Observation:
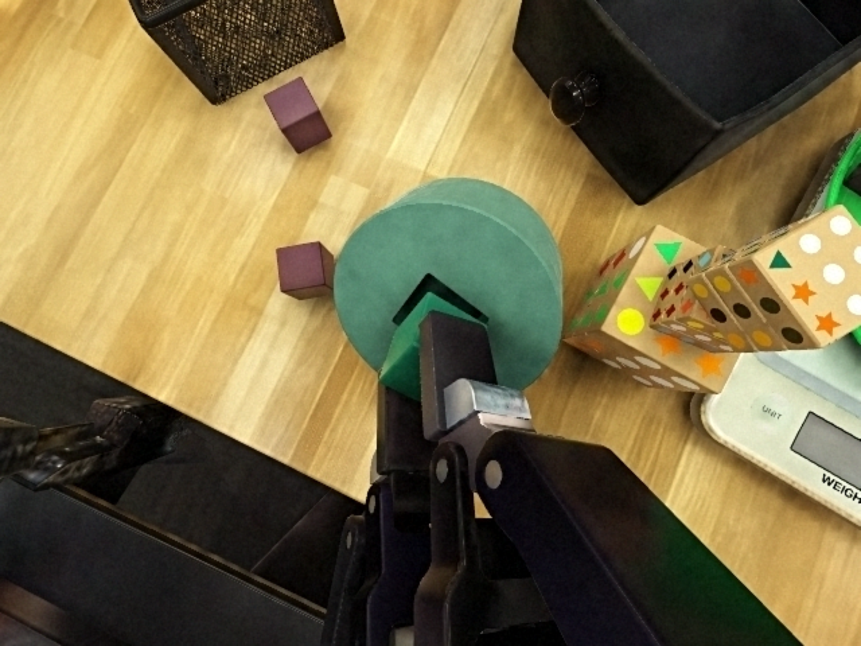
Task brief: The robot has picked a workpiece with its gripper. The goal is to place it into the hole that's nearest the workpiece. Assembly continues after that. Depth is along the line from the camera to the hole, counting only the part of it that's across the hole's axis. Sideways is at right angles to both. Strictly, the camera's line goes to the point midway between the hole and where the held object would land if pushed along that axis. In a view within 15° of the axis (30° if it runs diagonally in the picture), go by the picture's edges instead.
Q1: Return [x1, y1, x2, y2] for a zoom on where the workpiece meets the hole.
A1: [340, 200, 560, 420]
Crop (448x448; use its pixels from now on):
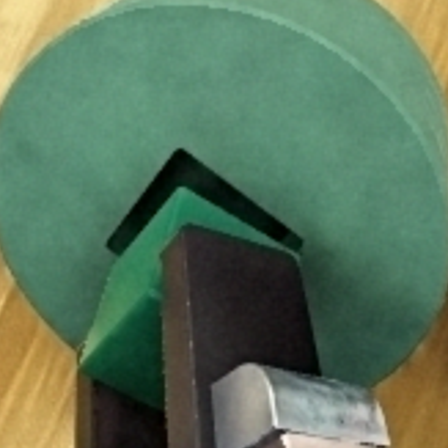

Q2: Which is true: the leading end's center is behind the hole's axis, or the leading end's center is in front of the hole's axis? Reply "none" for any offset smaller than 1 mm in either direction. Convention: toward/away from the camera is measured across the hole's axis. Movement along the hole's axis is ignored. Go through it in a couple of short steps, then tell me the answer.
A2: Leading end at [204, 259], hole at [199, 243]
Gap along the axis ≈ 7.4 mm
Pushed straight in, it lands at [214, 238]
Its miss has a component of 11.5 px toward the viewer
Scale that way ≈ 4.28 px/mm
Offset = 11.5 / 4.28 = 2.7 mm
Final answer: in front

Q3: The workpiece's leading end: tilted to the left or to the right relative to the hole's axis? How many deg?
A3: 10 degrees left

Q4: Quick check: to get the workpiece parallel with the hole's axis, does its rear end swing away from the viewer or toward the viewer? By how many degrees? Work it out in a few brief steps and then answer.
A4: Leading end at [204, 259]
10 mm back along its center line: [195, 299]
If it were straight, that would be at [188, 291]
The difference has a component of 5.4 px away from the viewer
At about 4.5 px/mm, that's 5.4 / 4.5 = 1.2 mm
Its rear end leans asin(1.2 / 10) = 7° that way, so its leading end points toward the viewer
Final answer: 7 degrees toward

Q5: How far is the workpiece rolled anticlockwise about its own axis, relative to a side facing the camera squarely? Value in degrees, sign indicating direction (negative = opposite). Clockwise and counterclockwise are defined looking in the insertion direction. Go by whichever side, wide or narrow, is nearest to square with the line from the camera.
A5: -24

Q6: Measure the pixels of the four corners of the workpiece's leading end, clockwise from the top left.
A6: [181, 181], [303, 254], [223, 325], [112, 264]

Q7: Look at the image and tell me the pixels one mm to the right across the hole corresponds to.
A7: 5.2
